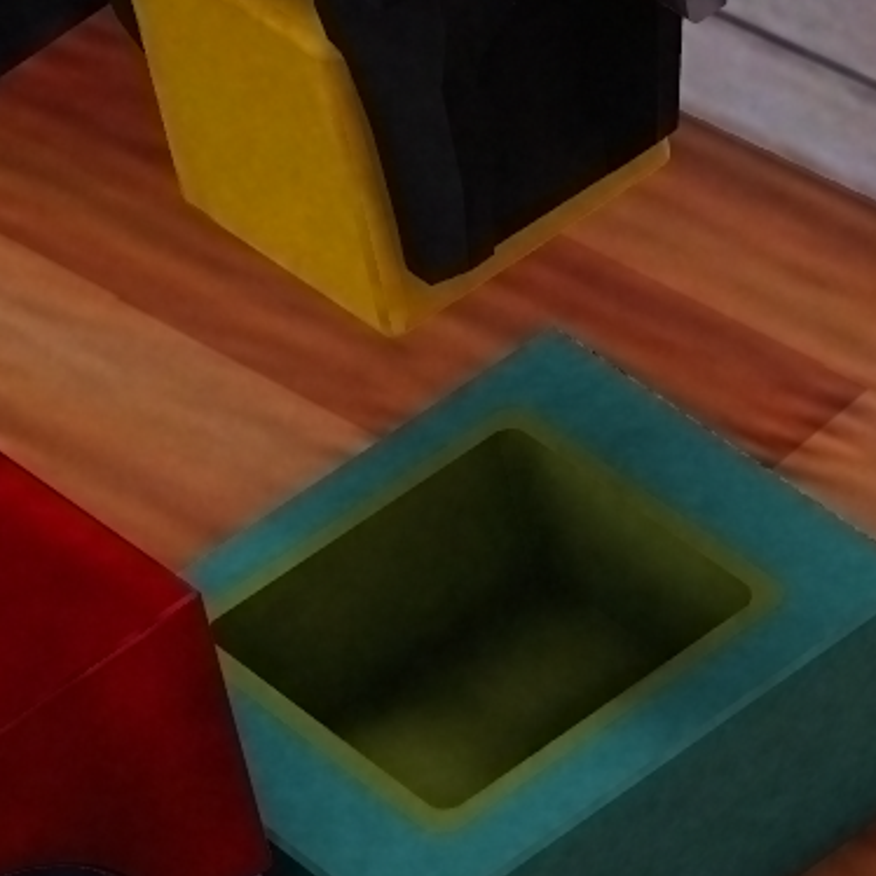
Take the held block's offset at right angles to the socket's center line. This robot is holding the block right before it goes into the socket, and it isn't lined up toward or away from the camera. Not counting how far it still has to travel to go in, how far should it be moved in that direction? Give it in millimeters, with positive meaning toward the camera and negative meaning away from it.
+13.0 mm
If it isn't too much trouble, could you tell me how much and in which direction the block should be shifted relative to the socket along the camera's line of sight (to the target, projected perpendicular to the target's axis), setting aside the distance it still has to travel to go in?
13.0 mm toward the camera
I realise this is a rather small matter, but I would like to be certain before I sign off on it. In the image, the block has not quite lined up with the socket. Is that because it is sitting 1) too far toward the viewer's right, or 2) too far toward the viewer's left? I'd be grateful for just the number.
1
